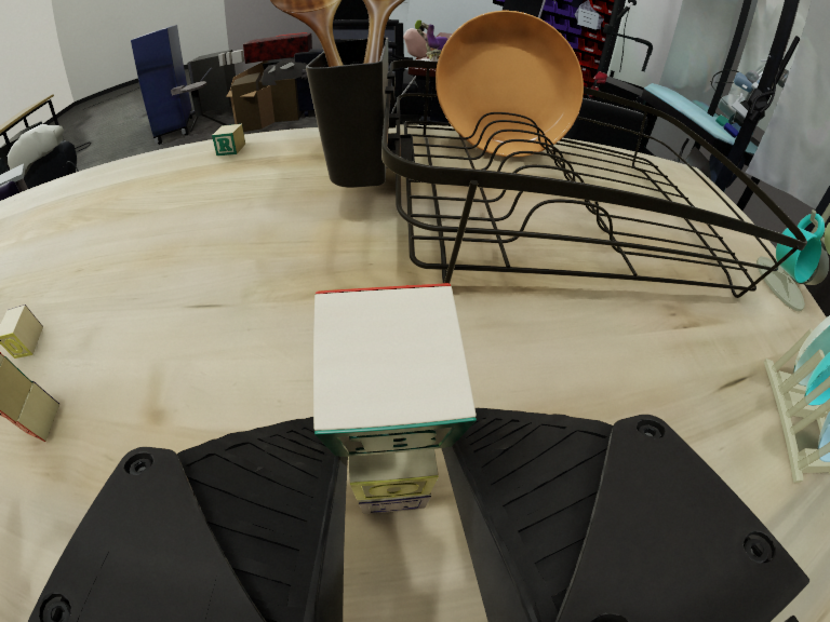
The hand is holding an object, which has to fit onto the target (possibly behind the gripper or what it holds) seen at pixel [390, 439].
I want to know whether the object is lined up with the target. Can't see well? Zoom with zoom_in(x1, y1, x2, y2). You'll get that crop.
zoom_in(220, 220, 540, 540)
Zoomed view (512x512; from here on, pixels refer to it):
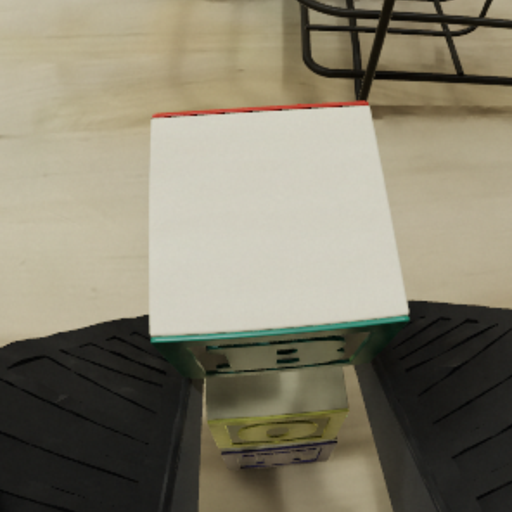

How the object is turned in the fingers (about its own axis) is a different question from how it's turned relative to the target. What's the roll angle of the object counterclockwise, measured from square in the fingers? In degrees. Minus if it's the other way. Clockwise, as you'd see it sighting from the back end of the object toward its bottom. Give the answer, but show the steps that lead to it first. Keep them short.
Across its bottom, its midline runs from (180, 289) to (356, 275)
Square in the fingers, that would run from (180, 287) to (356, 277)
So it's rolled about 1° counterclockwise
Answer: 1

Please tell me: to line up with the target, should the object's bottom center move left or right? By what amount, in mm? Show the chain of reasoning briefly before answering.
Bottom at (269, 283), target at (271, 351)
Gap along the axis ≈ 32.5 mm
Pushed straight on, it lands at (268, 350)
Its miss has a component of 3.2 px left
Scale that way ≈ 4.71 px/mm
Offset = 3.2 / 4.71 = 0.7 mm
Answer: right, 0.7 mm

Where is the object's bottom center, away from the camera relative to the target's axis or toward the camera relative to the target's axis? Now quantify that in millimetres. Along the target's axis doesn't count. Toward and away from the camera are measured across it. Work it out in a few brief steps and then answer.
Bottom at (269, 283), target at (271, 351)
Gap along the axis ≈ 32.5 mm
Pushed straight on, it lands at (268, 350)
Its miss has a component of 0.1 px away from the camera
Scale that way ≈ 4.34 px/mm
Offset = 0.1 / 4.34 = 0.0 mm
Answer: 0.0 mm

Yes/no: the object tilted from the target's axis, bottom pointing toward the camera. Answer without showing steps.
no

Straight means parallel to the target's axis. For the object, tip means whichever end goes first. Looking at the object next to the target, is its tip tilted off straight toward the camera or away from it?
Its tip is tilted off away from the camera.

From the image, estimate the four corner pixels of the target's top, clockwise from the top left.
(200, 292), (330, 283), (350, 411), (206, 423)

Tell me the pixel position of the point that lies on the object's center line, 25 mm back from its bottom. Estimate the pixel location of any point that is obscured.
(269, 223)

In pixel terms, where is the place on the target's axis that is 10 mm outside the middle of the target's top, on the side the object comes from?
(272, 333)

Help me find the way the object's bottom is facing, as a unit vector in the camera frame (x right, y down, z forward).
[-0.07, 0.51, 0.86]

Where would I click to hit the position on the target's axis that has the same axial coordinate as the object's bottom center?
(273, 283)
